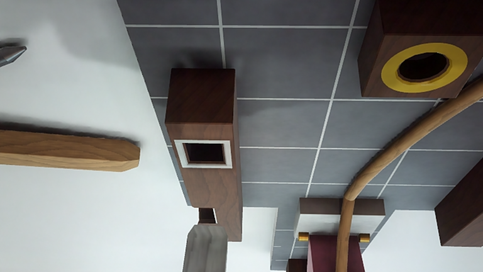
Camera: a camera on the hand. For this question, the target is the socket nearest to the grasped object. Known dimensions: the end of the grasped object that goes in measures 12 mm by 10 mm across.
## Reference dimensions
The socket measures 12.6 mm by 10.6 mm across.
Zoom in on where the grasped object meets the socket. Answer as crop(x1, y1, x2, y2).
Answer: crop(90, 62, 300, 272)
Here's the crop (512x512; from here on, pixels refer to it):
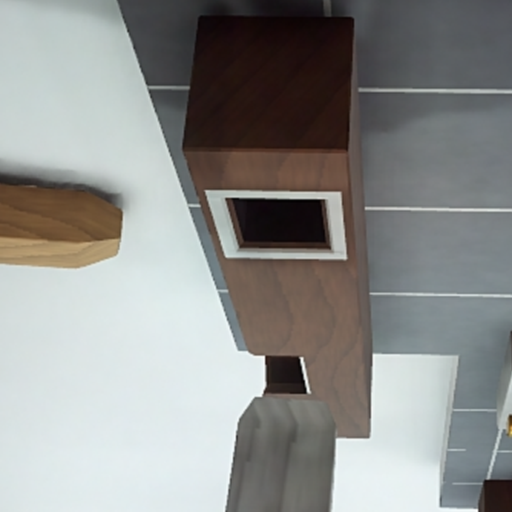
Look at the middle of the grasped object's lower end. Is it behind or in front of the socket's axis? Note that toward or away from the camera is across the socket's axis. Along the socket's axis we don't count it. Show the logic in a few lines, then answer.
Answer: Leading end at (291, 421), socket at (279, 226)
Gap along the axis ≈ 25.4 mm
Pushed straight in, it lands at (304, 210)
Its miss has a component of 18.0 px toward the viewer
Scale that way ≈ 3.82 px/mm
Offset = 18.0 / 3.82 = 4.7 mm
So: in front
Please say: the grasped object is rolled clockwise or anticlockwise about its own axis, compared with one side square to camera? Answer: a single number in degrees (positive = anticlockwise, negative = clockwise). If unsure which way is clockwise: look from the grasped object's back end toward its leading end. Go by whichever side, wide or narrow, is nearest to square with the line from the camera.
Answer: 3
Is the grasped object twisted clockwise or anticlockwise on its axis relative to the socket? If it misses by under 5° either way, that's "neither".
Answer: neither
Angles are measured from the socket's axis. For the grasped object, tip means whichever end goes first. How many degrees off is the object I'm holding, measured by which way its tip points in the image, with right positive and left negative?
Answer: 2°
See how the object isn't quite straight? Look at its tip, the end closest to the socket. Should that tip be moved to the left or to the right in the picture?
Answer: Left
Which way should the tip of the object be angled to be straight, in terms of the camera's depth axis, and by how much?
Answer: Toward the camera, 11°
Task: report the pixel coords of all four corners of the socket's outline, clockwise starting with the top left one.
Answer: (225, 199), (323, 201), (329, 251), (239, 249)
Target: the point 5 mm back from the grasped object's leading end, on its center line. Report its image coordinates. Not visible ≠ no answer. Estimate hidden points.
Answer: (286, 464)
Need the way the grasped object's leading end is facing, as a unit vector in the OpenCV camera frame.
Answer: [0.05, -0.76, 0.64]
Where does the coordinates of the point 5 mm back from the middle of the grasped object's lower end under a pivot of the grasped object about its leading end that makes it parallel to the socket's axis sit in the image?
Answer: (288, 467)
